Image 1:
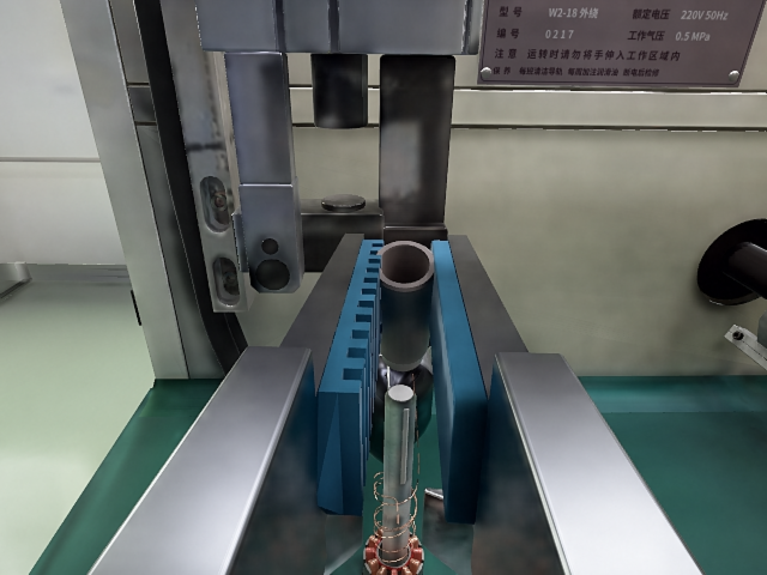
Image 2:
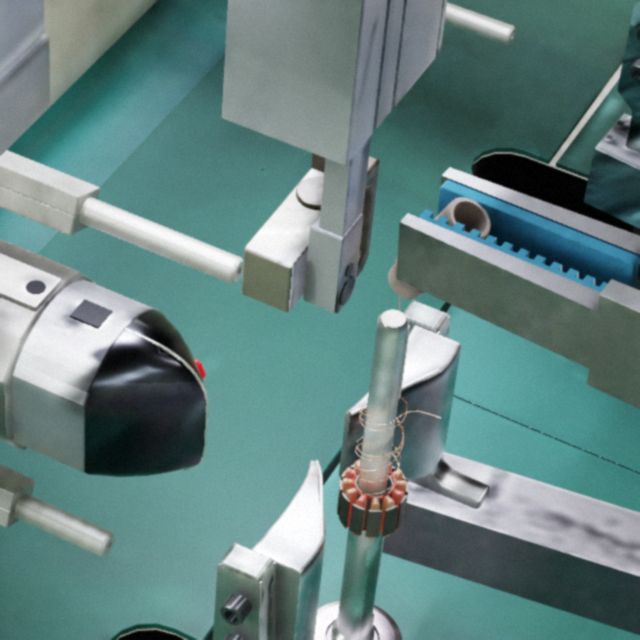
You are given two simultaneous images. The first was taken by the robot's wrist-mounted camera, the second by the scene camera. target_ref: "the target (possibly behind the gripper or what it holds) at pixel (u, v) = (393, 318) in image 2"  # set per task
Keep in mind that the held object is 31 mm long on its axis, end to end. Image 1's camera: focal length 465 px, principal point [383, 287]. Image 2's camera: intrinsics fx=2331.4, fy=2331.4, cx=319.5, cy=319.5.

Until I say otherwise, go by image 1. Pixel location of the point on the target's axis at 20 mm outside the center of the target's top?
[403, 318]
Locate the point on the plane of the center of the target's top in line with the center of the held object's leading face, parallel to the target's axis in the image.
[400, 397]
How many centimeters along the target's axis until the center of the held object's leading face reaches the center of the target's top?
1.3 cm
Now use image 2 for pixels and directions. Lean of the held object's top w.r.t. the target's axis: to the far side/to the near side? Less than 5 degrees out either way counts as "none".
near side
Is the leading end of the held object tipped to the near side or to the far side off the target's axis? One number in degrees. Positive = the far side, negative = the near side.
13
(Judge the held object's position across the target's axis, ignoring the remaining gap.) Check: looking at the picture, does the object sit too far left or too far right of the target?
Too far right
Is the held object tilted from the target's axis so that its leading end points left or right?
left
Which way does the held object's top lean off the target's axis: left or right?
right
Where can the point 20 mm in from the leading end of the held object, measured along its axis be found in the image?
[447, 240]
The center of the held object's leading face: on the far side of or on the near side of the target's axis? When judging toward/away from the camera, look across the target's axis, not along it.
near side
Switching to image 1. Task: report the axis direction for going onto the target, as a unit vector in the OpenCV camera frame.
[-0.01, 0.89, 0.45]
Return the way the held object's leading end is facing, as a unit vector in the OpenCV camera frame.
[0.02, 0.60, 0.80]
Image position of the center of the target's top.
[400, 392]
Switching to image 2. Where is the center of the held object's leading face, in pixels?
[405, 282]
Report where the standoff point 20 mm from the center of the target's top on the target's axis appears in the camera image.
[401, 255]
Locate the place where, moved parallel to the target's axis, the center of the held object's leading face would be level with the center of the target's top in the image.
[400, 321]
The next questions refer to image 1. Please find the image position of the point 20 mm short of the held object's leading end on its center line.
[403, 299]
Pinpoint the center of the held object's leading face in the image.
[402, 352]
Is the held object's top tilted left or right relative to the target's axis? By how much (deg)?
0 degrees
